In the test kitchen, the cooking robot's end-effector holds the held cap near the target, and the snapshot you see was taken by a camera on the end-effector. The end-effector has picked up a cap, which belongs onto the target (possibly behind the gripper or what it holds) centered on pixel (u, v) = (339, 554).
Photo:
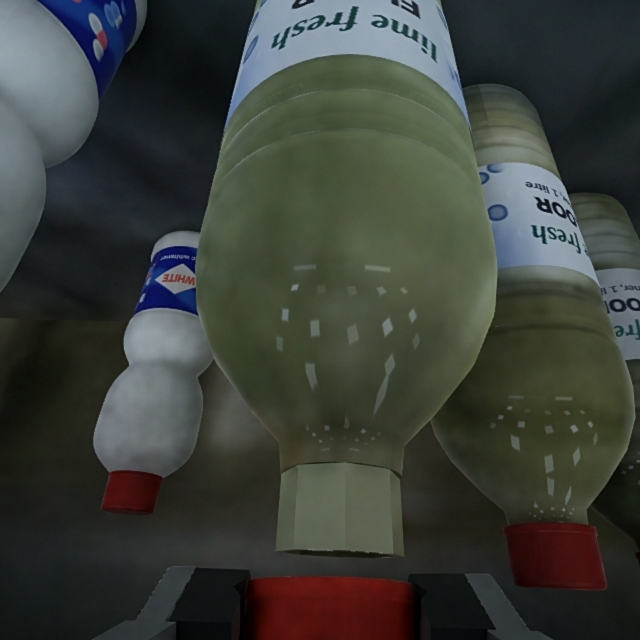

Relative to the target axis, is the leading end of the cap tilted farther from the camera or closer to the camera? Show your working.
If it were straight, the cap would be seen about 90° from end-on
It's seen about 86° from end-on
Its back end leans 90 - 86 = 4° closer to the camera, so its leading end points farther from the camera
Final answer: farther

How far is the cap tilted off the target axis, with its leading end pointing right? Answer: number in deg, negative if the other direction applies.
-1

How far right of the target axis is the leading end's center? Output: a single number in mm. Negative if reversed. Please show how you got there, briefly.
Leading end at [329, 583], target at [339, 554]
Gap along the axis ≈ 5.0 mm
Pushed straight on, it lands at [329, 553]
Its miss has a component of 9.2 px left
Scale that way ≈ 5.11 px/mm
Offset = 9.2 / 5.11 = 1.8 mm
Final answer: -1.8

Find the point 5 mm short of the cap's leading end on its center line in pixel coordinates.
[328, 616]

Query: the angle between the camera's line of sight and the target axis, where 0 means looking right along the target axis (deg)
87

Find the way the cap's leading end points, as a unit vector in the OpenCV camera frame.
[0.02, -0.82, 0.58]

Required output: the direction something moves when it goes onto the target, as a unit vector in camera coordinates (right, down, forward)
[0.04, -0.85, 0.52]

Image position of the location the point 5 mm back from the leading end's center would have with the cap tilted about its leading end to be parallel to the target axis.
[328, 616]

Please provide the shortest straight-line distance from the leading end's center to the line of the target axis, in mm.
3.1
